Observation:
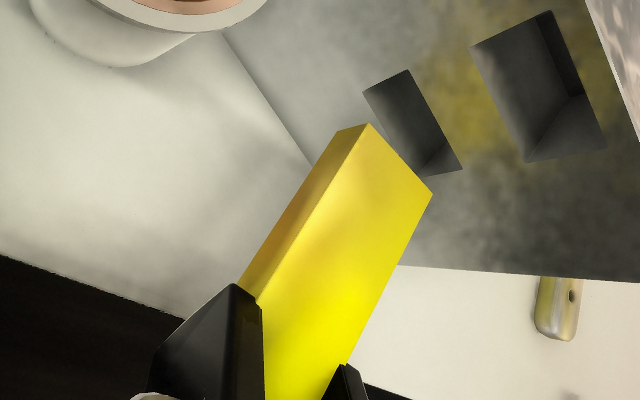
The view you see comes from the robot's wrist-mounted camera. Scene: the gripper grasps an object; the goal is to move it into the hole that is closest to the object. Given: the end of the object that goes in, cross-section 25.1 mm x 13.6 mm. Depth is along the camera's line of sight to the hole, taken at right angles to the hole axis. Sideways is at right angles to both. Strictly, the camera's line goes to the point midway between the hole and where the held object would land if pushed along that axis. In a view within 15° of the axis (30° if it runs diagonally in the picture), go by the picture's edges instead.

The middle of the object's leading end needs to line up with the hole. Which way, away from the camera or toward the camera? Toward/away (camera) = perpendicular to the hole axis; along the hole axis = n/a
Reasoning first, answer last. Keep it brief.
Leading end at (385, 160), hole at (411, 129)
Gap along the axis ≈ 8.6 mm
Pushed straight in, it lands at (405, 139)
Its miss has a component of 11.5 px away from the camera
Scale that way ≈ 2.87 px/mm
Offset = 11.5 / 2.87 = 4.0 mm
=> toward
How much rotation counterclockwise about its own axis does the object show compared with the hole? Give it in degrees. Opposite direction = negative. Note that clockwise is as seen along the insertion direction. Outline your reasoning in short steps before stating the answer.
Across its leading end, its midline runs from (352, 123) to (416, 193)
Matched to the hole, that would run from (351, 123) to (416, 193)
So it's rolled about 1° clockwise
=> -1
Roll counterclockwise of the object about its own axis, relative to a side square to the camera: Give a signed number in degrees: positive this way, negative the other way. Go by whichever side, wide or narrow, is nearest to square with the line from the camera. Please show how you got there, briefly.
Across its leading end, its midline runs from (352, 123) to (416, 193)
Square to the camera, that would run from (340, 133) to (432, 187)
So it's rolled about 32° clockwise
=> -32
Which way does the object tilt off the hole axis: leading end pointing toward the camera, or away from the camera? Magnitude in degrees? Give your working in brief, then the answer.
If it were straight, the object would be seen about 52° from end-on
It's seen about 60° from end-on
Its rear end leans 60 - 52 = 8° away from the camera, so its leading end points toward the camera
=> 8° toward
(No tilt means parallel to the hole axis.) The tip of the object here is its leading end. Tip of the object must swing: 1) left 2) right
2
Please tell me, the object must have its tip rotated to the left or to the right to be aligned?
To the right.
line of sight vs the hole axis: 47°
